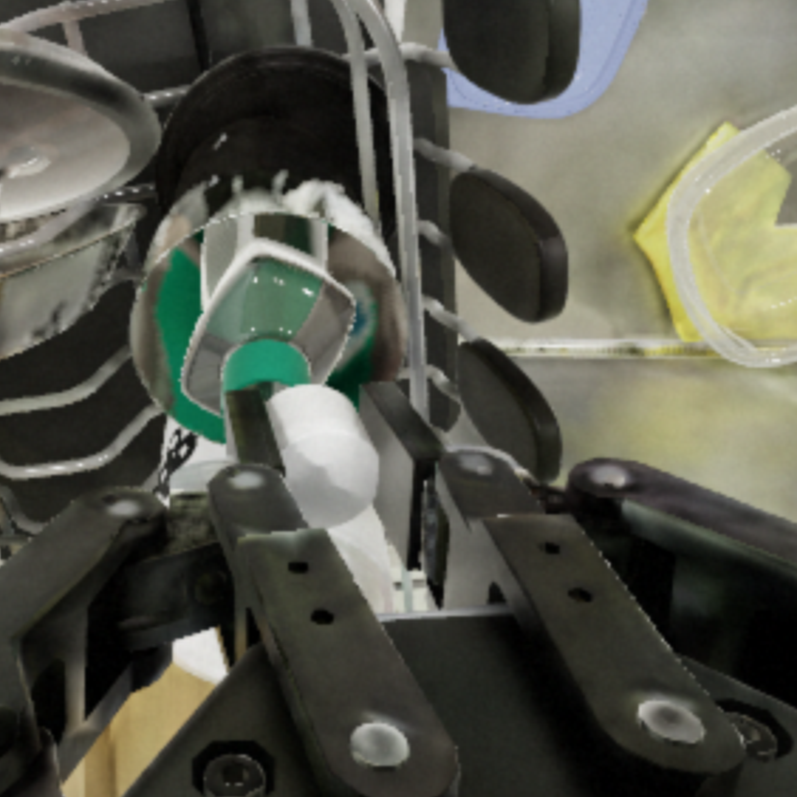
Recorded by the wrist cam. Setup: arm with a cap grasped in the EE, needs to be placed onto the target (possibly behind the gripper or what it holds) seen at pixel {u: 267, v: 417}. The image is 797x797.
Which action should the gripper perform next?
Swing the cap's rear end 9° left and 5° farther from the camera, pivoting on its leading end. Shift the cap 7.6 mm left. Then slide it straight on.
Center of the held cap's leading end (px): x=304, y=433
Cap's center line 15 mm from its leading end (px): x=319, y=473
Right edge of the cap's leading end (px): x=359, y=426
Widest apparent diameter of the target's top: 94 px
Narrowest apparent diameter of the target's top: 75 px
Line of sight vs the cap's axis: 33°
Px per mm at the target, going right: 4.6
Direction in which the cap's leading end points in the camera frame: [-0.10, -0.47, 0.88]
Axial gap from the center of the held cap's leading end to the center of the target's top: 6.5 mm
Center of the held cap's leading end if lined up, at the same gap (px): x=267, y=435
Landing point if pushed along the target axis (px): x=303, y=415
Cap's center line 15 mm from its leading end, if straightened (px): x=308, y=480
